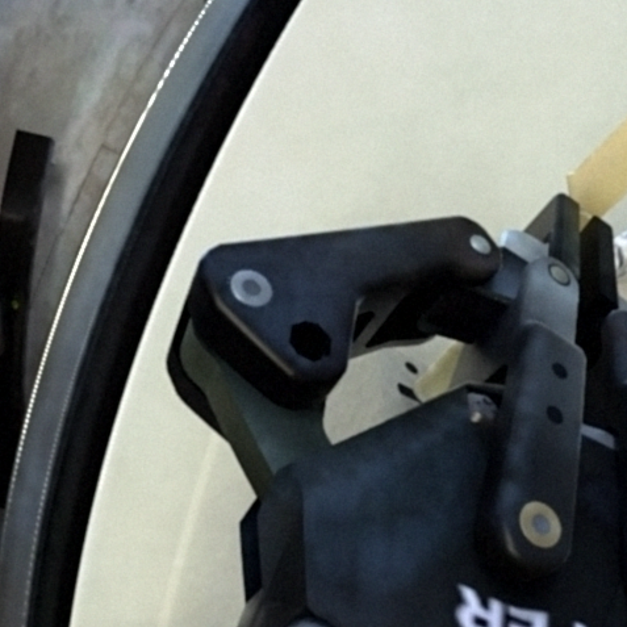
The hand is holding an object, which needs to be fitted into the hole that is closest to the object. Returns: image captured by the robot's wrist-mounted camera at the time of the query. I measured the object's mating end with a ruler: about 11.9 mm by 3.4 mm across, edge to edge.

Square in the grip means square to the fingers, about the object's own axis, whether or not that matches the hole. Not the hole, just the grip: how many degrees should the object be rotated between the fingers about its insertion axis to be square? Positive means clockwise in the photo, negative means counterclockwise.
-6.5°
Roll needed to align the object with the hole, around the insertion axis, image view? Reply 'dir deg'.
ccw 18.8
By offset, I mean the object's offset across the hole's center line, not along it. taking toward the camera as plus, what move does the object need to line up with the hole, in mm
-3.6 mm
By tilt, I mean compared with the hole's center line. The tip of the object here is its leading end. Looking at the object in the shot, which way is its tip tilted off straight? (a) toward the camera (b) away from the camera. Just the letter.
b
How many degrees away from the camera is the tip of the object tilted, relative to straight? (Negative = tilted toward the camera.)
4.9°
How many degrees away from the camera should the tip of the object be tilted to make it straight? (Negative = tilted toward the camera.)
-4.9°
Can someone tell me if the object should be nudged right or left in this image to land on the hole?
It should be nudged left.
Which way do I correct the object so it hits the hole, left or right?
left
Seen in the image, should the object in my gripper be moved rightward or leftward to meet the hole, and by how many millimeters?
Leftward, 3.5 mm
